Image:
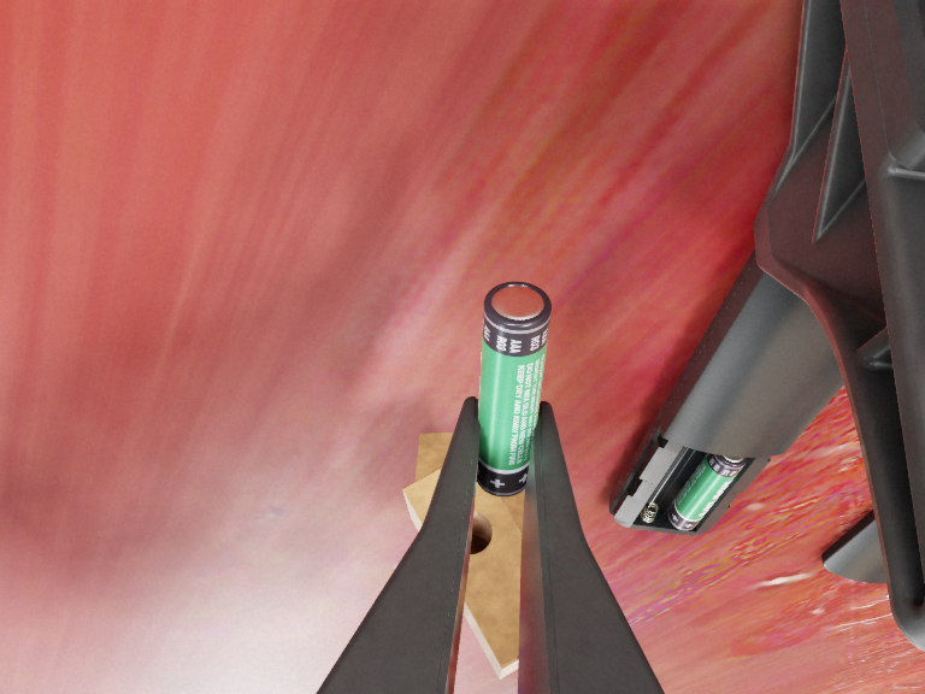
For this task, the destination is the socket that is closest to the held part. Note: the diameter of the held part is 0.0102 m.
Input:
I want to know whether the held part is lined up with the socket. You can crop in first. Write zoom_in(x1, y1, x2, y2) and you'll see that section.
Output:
zoom_in(320, 300, 630, 610)
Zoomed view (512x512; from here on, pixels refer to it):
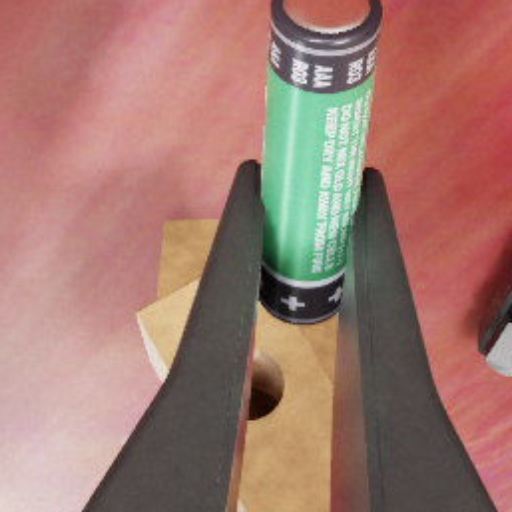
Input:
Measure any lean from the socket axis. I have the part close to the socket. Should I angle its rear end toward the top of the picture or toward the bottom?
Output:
Bottom
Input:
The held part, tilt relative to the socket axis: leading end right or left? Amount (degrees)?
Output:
2° left
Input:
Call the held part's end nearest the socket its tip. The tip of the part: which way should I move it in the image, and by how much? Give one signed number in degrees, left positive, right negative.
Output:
-2°
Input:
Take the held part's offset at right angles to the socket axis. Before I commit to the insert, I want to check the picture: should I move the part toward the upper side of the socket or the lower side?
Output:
Move it toward the upper side in the picture.
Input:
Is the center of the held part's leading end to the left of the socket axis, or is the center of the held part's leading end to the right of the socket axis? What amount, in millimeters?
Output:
6.6 mm right
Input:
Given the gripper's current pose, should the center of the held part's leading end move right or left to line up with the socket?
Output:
Left
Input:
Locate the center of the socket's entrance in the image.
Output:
(248, 383)
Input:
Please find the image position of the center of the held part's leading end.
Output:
(300, 297)
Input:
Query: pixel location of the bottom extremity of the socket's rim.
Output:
(248, 420)
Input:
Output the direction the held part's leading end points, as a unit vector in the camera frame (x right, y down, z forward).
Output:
[-0.02, 0.71, 0.70]
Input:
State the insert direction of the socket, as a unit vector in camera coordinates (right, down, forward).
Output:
[0.02, 0.43, 0.90]
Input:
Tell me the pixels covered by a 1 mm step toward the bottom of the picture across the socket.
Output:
6.6
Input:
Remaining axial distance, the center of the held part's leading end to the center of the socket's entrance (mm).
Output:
Unclear from nearly end-on: about 41 to 64 mm. A side view would settle it.
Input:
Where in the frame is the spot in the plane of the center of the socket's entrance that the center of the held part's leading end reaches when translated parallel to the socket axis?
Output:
(292, 409)
